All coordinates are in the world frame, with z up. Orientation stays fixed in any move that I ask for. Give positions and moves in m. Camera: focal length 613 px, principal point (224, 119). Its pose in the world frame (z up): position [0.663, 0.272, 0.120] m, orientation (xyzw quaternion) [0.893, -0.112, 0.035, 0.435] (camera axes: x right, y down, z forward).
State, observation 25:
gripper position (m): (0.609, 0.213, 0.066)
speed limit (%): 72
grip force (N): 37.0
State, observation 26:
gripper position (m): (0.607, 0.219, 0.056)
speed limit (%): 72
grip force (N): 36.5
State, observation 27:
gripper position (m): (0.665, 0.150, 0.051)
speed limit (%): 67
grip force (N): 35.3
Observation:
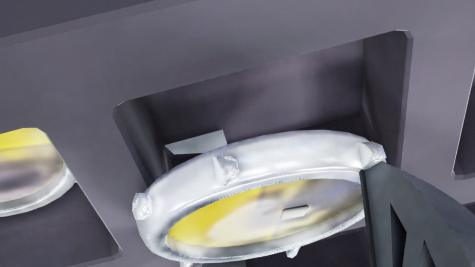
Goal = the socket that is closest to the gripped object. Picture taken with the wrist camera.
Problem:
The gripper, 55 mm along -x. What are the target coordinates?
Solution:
(0.610, 0.150, 0.051)
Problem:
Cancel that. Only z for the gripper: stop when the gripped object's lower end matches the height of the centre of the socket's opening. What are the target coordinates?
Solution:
(0.665, 0.150, 0.043)
